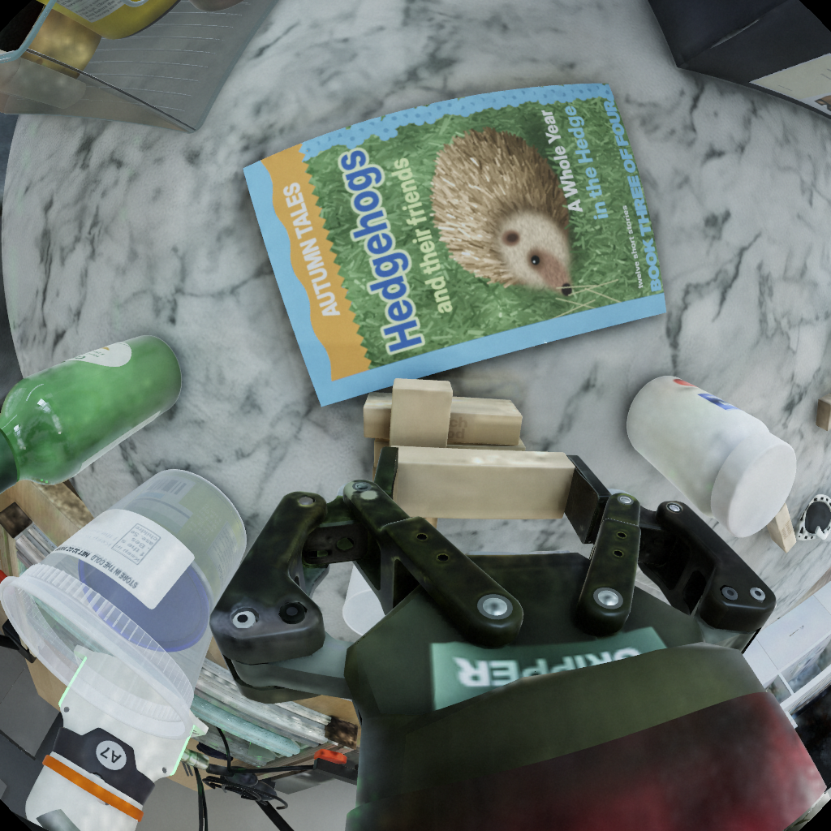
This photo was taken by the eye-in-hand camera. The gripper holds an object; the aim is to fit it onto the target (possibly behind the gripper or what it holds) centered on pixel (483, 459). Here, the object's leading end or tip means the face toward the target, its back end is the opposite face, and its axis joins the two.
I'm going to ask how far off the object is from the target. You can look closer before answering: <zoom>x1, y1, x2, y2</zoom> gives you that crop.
<zoom>370, 340, 610, 580</zoom>
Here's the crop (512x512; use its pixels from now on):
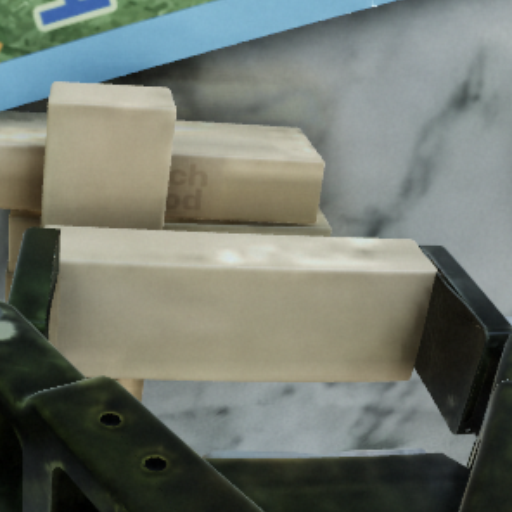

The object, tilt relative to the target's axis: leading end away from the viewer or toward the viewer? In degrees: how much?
1° away

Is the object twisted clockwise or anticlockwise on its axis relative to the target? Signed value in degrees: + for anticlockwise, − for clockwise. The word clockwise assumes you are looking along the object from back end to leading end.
0

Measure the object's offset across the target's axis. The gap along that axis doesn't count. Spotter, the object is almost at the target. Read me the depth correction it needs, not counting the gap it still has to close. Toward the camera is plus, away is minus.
-6.0 mm

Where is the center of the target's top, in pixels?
(242, 254)

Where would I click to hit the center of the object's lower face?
(228, 288)

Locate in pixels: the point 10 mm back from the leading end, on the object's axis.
(235, 313)

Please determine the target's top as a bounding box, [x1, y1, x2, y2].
[148, 221, 334, 284]

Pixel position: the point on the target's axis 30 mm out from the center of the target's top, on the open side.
(265, 322)

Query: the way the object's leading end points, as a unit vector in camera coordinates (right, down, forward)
[0.01, -0.33, 0.94]

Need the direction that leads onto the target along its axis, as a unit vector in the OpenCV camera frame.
[0.00, -0.35, 0.94]

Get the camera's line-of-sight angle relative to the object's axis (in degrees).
29

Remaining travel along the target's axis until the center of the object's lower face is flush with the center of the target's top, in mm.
23.3 mm

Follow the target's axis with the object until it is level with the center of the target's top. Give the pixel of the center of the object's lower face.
(214, 238)
